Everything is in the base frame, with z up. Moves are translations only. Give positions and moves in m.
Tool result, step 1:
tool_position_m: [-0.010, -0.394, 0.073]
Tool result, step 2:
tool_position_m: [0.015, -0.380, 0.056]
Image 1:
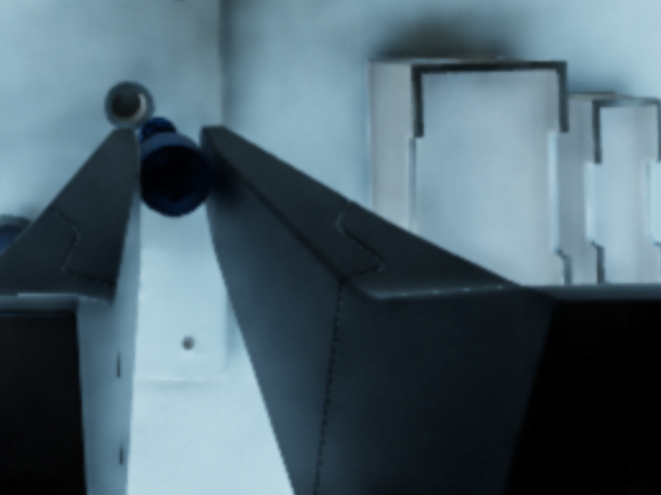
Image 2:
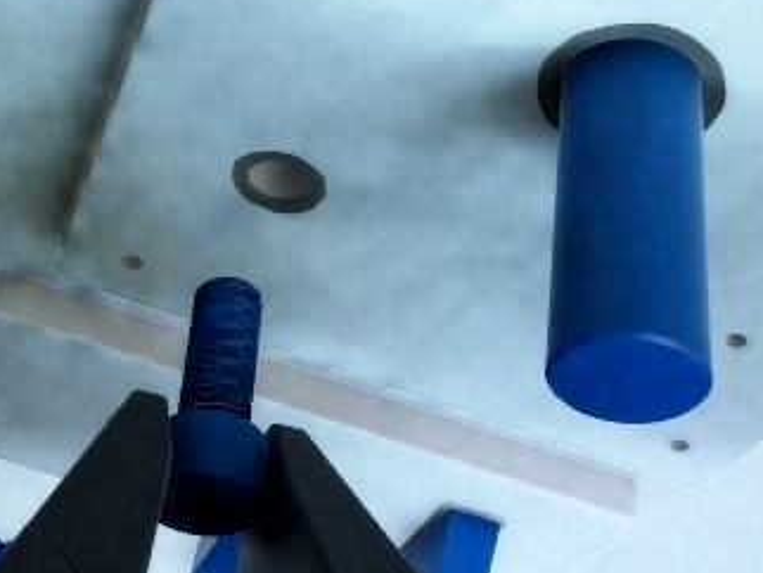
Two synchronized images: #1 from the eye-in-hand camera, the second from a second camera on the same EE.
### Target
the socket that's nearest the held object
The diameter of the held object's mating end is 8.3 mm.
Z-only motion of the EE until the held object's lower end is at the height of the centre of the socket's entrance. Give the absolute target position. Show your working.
Now at [0.015, -0.380, 0.056]
Move by [0.000, 0.000, -0.023]
x: 0.015 + 0.000 = 0.015
y: -0.380 + 0.000 = -0.380
z: 0.056 - 0.023 = 0.033
So: [0.015, -0.380, 0.033]
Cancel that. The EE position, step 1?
[-0.010, -0.394, 0.073]
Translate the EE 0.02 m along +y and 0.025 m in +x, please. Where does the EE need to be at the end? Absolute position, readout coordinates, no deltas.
[0.040, -0.360, 0.056]
